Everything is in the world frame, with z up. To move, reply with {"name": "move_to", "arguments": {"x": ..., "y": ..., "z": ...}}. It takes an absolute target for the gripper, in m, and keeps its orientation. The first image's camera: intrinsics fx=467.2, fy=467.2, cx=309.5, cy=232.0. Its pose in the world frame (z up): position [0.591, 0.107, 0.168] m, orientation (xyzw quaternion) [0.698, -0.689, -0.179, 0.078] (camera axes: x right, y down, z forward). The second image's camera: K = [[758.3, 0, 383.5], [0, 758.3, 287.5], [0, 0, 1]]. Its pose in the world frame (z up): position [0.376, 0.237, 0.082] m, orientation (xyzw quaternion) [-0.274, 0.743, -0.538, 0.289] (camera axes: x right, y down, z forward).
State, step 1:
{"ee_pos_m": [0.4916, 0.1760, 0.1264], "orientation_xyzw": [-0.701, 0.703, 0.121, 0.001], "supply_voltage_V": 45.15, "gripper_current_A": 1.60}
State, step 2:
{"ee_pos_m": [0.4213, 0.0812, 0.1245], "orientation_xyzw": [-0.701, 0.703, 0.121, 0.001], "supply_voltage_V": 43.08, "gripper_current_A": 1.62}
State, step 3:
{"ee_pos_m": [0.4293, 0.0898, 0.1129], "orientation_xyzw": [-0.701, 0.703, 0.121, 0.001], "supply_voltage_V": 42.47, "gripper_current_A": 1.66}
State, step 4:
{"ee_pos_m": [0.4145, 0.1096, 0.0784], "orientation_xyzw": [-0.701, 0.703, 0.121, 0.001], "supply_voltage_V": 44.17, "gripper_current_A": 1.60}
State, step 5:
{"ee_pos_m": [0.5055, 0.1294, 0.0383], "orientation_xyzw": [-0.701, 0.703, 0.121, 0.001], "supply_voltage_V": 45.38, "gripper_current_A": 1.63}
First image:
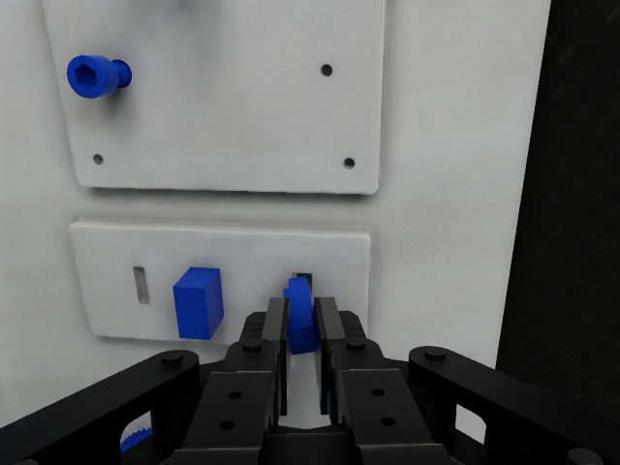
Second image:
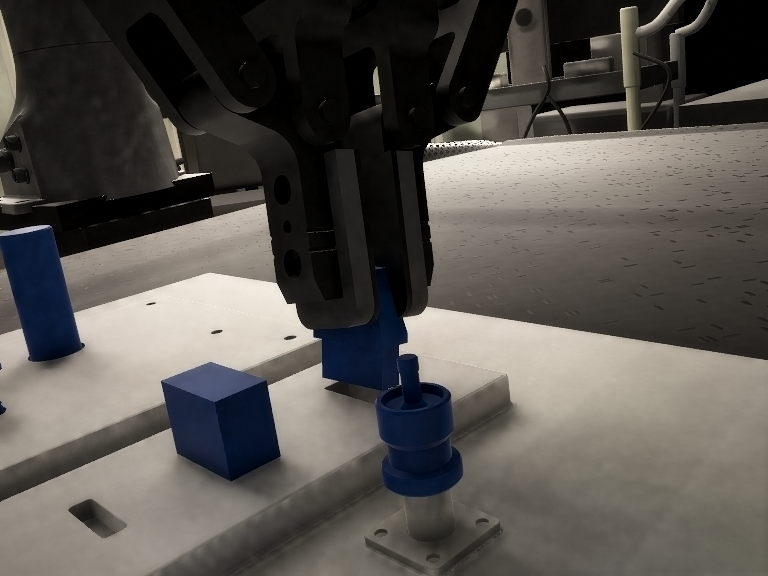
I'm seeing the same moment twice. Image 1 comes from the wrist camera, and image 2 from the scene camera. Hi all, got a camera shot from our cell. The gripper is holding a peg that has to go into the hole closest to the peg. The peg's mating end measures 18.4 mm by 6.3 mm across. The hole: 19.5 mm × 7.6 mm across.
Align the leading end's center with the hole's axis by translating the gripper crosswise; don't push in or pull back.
{"name": "move_to", "arguments": {"x": 0.5053, "y": 0.1295, "z": 0.0383}}
